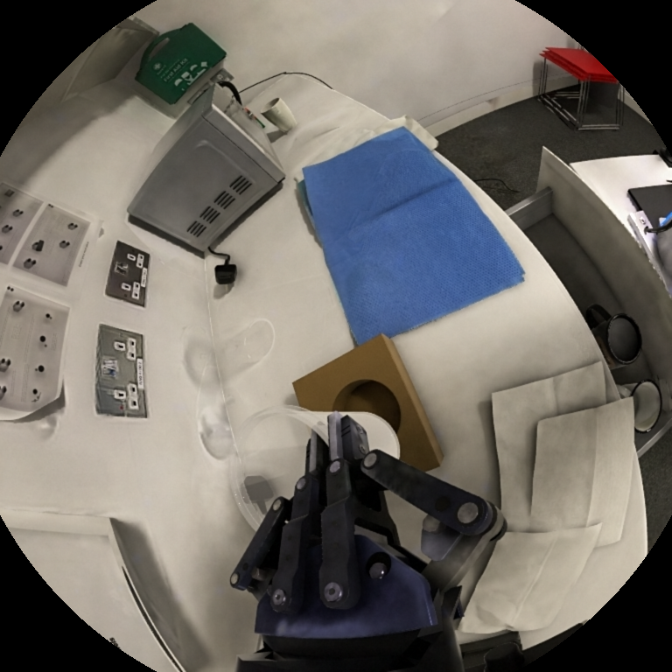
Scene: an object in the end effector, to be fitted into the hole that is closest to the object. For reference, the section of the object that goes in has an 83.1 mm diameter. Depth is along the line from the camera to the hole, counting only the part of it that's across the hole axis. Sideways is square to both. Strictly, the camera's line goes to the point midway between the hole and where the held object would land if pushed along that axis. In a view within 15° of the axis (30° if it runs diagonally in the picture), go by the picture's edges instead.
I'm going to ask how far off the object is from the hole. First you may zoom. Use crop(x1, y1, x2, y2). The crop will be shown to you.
crop(220, 280, 450, 510)
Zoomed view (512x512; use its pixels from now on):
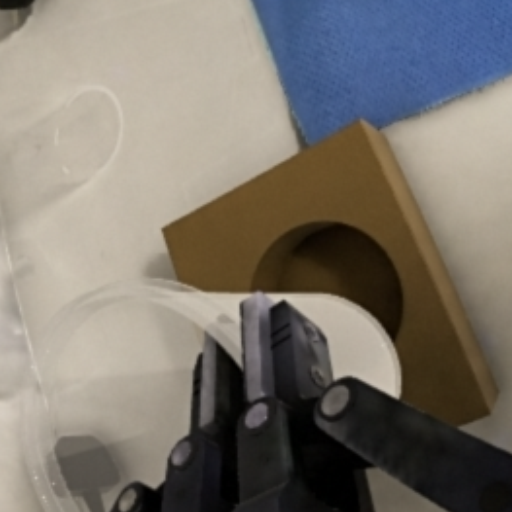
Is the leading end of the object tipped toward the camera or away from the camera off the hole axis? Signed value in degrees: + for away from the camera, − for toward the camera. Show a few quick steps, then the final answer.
If it were straight, the object would be seen about 25° from end-on
It's seen about 25° from end-on
Its back end leans 25 - 25 = 0°
=> 0
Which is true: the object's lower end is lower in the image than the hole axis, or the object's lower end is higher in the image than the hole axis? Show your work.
Leading end at [317, 377], hole at [322, 303]
Gap along the axis ≈ 27.9 mm
Pushed straight in, it lands at [339, 367]
Its miss has a component of 66.2 px down in the image
Scale that way ≈ 1.94 px/mm
Offset = 66.2 / 1.94 = 34.1 mm
=> lower
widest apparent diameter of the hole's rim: 163 px
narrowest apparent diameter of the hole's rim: 153 px
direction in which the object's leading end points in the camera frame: [0.47, 0.20, 0.86]
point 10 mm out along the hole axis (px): [314, 304]
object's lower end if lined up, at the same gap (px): [299, 307]
